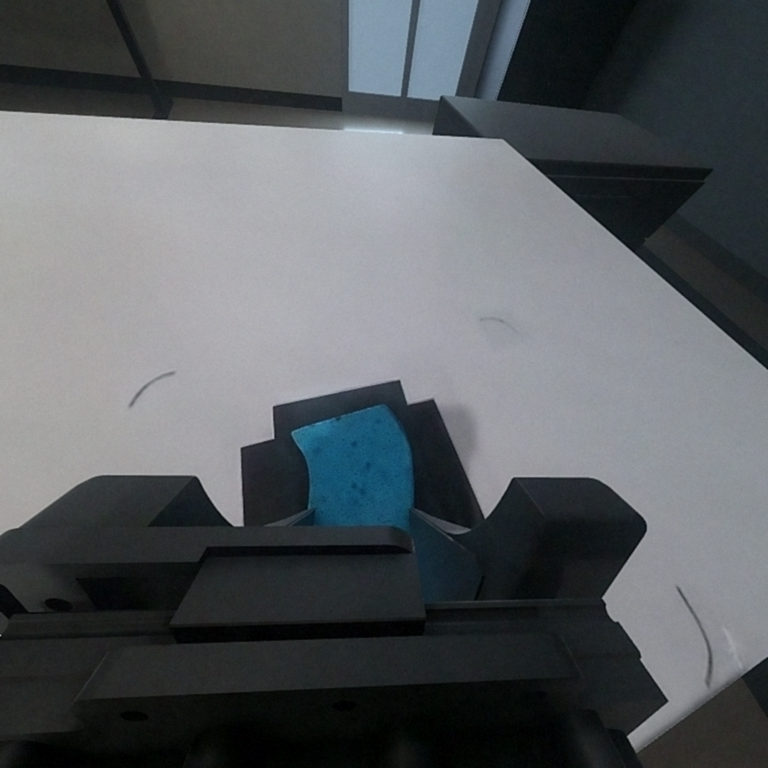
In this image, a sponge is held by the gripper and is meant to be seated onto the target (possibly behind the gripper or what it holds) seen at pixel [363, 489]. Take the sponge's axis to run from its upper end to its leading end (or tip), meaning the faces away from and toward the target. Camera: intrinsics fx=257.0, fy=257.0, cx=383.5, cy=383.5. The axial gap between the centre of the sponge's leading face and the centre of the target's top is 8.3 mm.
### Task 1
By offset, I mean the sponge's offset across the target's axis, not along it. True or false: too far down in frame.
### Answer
True
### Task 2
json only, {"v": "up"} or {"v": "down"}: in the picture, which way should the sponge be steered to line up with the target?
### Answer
{"v": "up"}
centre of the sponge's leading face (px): [360, 505]
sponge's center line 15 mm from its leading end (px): [361, 502]
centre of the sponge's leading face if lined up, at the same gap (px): [364, 487]
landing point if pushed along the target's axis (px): [360, 506]
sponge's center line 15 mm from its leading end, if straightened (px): [361, 502]
